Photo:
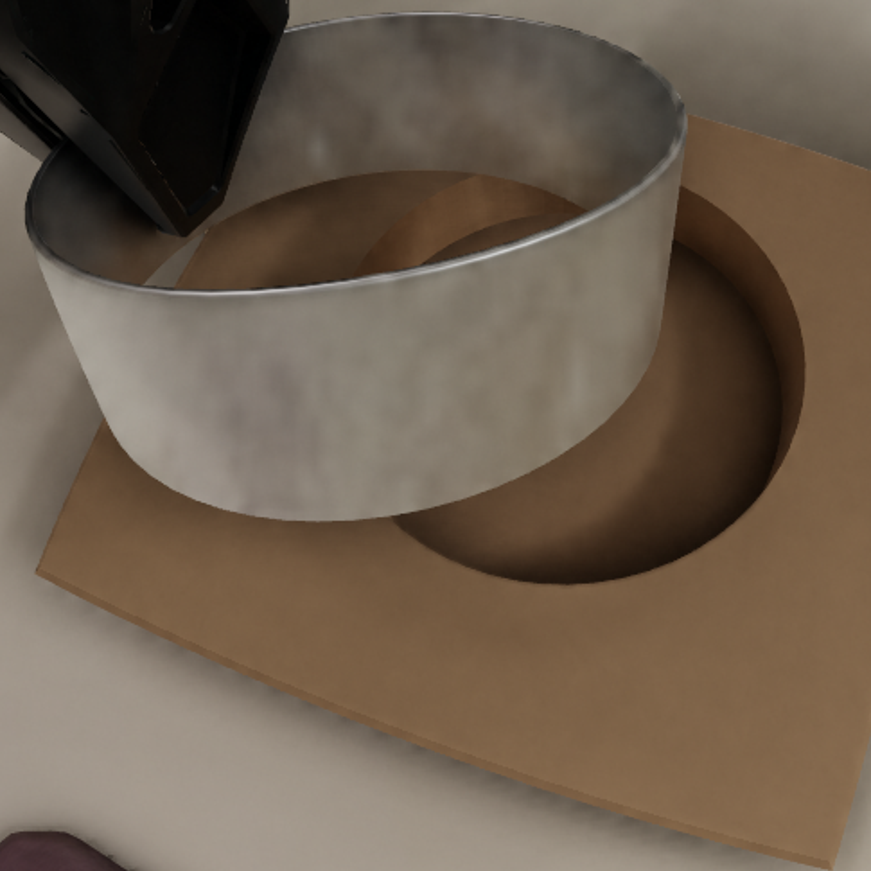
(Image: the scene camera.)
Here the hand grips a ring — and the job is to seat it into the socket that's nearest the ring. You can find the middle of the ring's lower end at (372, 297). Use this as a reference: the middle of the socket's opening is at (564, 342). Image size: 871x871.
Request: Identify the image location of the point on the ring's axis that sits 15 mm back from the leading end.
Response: (351, 132)

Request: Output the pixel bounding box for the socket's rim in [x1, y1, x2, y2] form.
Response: [326, 159, 804, 584]

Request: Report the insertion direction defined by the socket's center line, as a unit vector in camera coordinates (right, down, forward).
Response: [-0.04, 0.31, 0.95]

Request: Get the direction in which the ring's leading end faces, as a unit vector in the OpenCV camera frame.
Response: [-0.07, 0.64, 0.76]

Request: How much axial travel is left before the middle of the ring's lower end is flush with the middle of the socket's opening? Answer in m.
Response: 0.017 m

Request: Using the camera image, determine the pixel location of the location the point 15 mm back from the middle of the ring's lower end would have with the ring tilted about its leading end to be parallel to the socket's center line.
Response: (327, 181)

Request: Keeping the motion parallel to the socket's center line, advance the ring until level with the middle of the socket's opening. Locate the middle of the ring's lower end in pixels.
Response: (409, 388)

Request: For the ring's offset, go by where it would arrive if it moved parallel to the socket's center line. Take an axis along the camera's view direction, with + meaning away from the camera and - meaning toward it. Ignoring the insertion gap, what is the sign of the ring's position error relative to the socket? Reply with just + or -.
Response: -

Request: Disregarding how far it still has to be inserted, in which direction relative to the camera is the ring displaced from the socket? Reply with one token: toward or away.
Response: toward

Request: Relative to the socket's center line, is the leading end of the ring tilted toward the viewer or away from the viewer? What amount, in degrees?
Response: toward, 21.2°

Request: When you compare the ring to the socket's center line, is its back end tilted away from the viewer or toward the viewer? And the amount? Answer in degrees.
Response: away, 21.2°

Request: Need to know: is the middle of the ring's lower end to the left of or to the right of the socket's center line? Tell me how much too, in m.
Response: left, 0.016 m

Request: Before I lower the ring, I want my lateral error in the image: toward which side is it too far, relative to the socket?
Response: The left.

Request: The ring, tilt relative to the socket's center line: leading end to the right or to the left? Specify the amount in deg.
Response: left, 6.7°

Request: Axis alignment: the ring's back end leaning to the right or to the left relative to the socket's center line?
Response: right
